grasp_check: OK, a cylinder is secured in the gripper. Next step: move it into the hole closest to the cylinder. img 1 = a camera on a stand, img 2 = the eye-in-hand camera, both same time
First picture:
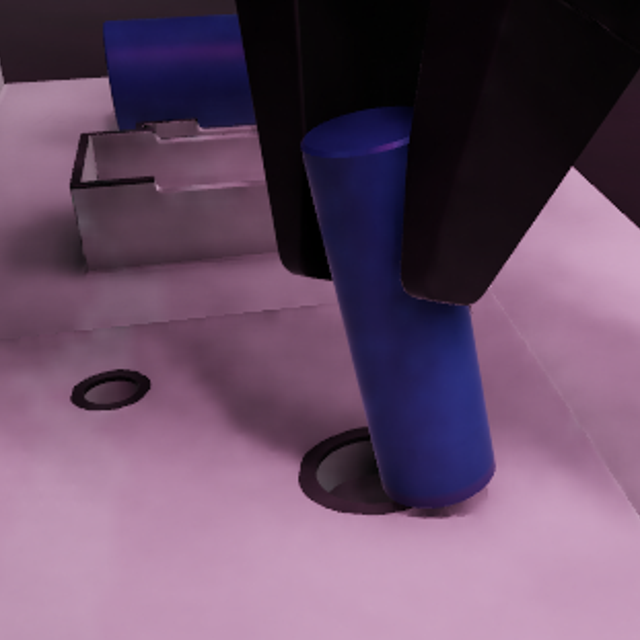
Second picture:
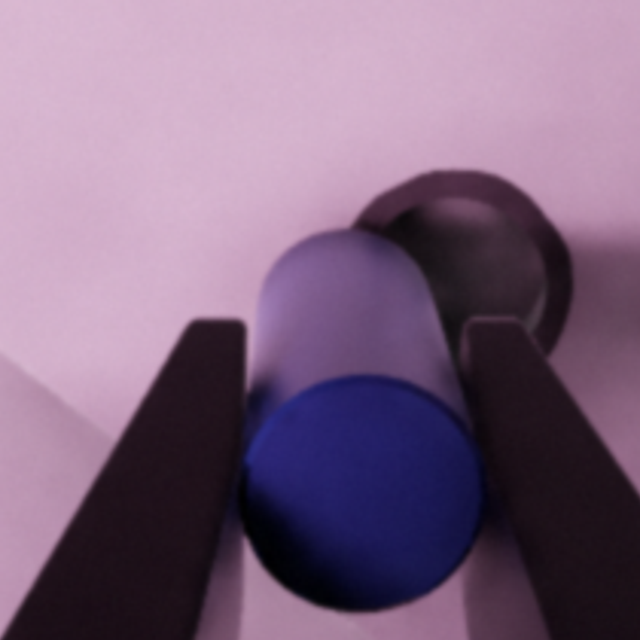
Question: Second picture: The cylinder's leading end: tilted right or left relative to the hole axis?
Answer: left

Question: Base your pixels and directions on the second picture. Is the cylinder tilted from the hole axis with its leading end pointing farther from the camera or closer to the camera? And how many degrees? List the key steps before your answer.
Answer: If it were straight, the cylinder would be seen about 20° from end-on
It's seen about 13° from end-on
Its back end leans 20 - 13 = 7° closer to the camera, so its leading end points farther from the camera
Answer: 7° farther

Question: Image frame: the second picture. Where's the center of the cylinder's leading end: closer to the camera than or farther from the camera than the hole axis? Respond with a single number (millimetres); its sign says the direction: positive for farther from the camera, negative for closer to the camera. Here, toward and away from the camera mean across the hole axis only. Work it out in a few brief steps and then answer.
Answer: The second picture: leading end at (344, 314), hole at (453, 288)
The first picture: leading end at (439, 474), hole at (375, 467)
Let g be the gap along the axis, d the offset away from the second picture's camera, and s the offset to the right in the second picture
s ≈ -9.3 mm
In the second picture it looks 3.5 mm out along the axis: 0.32 g + 0.94 d + 0.08 s = 3.5
In the first picture it looks -1.5 mm out along the axis: 0.82 g + 0.35 d + 0.46 s = -1.5
Solving: g = 1.7 mm, d = 3.9 mm
Answer: 3.9

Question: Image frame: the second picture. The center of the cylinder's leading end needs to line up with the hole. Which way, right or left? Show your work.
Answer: Leading end at (344, 314), hole at (453, 288)
Gap along the axis ≈ 1.6 mm
Pushed straight in, it lands at (346, 308)
Its miss has a component of 101.0 px left
Scale that way ≈ 10.9 px/mm
Offset = 101.0 / 10.9 = 9.3 mm
Answer: right

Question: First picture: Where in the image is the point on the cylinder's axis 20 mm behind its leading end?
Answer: (413, 351)

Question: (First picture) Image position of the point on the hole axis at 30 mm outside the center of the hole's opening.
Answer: (365, 276)

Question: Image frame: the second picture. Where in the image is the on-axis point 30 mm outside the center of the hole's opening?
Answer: (439, 413)

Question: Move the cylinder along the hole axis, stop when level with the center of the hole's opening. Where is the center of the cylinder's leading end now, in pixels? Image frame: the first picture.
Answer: (439, 484)

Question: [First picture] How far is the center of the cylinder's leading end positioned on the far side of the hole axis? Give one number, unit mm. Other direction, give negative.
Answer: -4.6

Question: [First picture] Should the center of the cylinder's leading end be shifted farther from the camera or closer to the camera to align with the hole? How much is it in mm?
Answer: 4.6 mm farther
